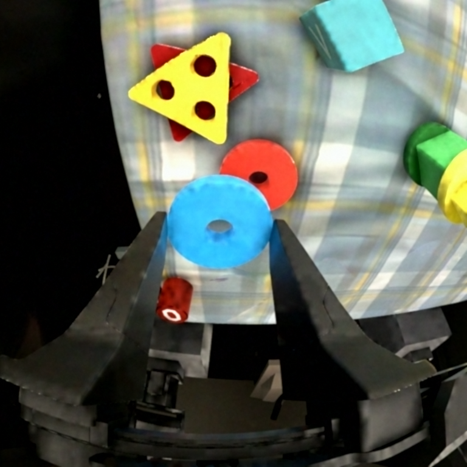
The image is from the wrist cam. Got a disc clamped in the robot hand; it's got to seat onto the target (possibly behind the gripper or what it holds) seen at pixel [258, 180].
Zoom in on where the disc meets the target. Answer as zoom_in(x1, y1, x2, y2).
zoom_in(90, 60, 330, 300)
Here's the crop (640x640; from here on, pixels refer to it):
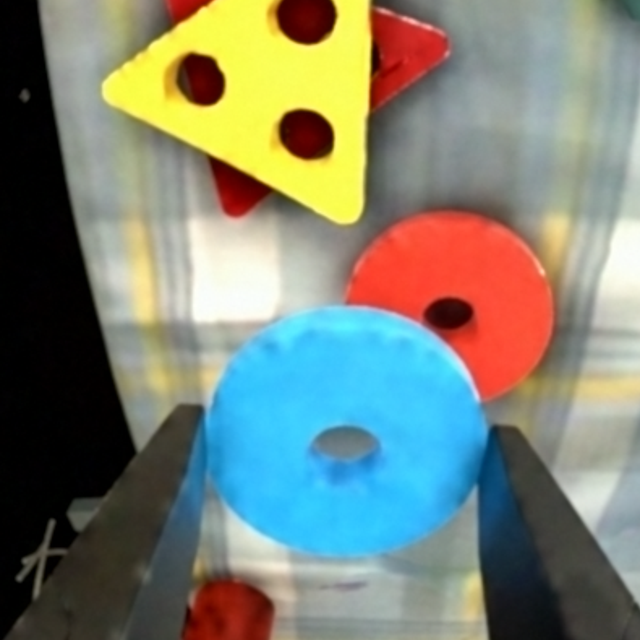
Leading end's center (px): (345, 429)
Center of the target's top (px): (449, 322)
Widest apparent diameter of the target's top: 209 px
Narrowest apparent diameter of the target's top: 183 px
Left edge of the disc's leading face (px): (212, 432)
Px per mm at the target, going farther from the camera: 4.2
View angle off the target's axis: 29°
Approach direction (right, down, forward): [0.05, -0.65, 0.76]
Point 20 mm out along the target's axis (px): (453, 374)
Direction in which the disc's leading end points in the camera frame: [-0.05, -0.61, 0.79]
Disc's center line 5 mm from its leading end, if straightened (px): (342, 448)
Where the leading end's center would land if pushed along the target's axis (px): (361, 320)
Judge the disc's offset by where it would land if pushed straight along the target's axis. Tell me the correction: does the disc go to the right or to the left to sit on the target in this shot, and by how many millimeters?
To the right, 18.3 millimeters
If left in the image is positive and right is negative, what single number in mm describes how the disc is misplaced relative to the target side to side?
+18.3 mm
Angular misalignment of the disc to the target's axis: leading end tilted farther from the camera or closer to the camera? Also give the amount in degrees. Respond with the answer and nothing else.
Farther, 3°
